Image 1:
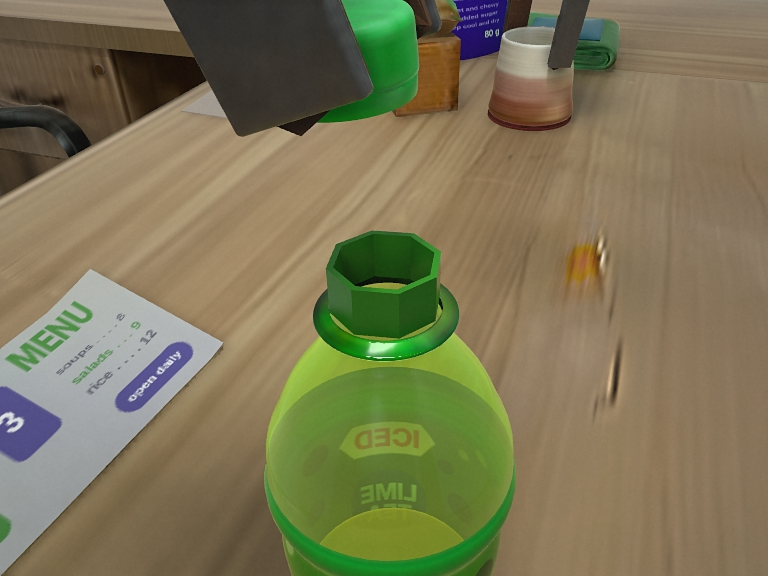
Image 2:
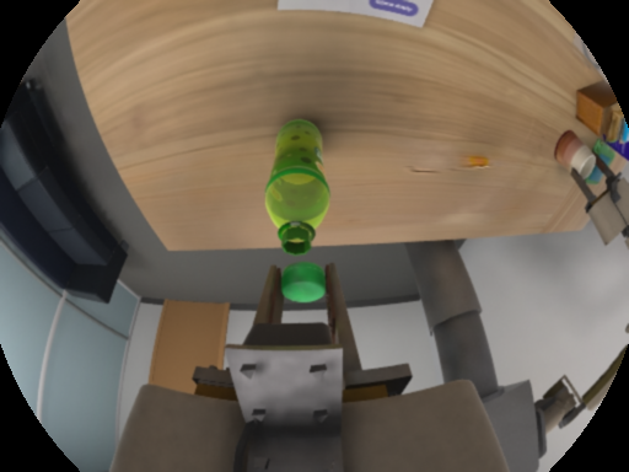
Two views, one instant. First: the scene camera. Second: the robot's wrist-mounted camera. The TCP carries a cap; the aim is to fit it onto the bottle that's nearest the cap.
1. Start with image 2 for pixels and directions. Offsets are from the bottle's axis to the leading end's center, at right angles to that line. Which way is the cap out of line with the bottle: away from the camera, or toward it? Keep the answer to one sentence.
It is out of line toward the camera.
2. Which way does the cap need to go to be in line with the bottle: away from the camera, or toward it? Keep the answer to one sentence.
It needs to go away from the camera.
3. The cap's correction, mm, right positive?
-5.4 mm
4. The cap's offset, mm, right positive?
5.4 mm
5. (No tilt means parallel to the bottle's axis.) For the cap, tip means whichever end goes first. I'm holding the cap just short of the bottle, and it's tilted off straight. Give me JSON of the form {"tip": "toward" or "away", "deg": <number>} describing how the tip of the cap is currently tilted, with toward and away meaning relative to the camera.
{"tip": "away", "deg": 3}
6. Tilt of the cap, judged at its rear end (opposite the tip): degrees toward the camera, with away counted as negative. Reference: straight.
3°
